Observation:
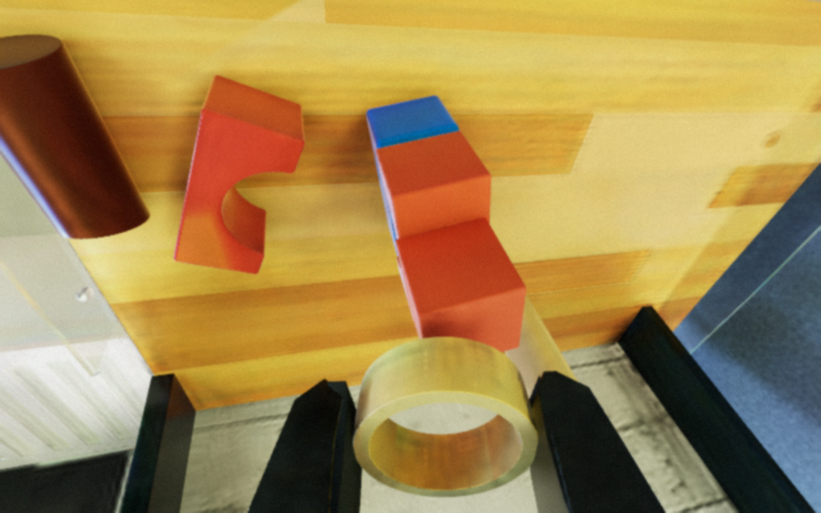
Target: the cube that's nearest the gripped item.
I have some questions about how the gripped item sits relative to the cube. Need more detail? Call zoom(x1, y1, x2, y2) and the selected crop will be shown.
zoom(210, 163, 560, 513)
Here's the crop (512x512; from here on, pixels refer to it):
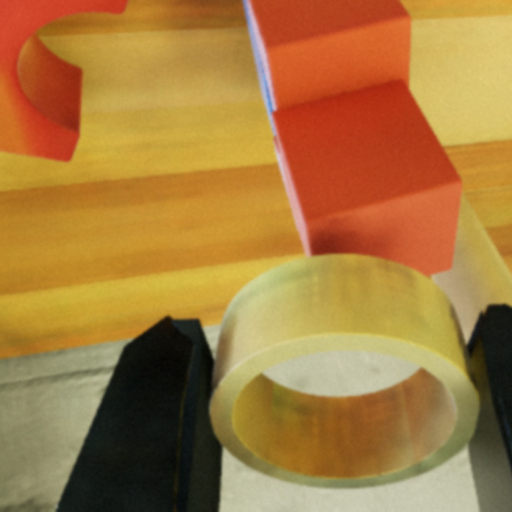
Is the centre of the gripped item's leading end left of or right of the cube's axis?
Left
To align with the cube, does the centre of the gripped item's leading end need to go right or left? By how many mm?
13.8 mm right
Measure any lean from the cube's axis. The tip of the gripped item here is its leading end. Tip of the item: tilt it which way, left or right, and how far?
11° to the left
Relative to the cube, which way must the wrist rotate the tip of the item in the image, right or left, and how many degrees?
Left, 11 degrees
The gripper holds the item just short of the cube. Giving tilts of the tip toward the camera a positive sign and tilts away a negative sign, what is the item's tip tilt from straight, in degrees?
-14°
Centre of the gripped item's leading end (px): (338, 338)
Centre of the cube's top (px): (387, 250)
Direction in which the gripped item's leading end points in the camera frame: [0.02, -0.55, 0.84]
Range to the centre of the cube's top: 11.4 cm
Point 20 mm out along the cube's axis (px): (428, 347)
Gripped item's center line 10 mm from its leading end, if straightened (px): (356, 396)
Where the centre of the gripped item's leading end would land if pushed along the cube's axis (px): (317, 269)
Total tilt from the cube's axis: 17°
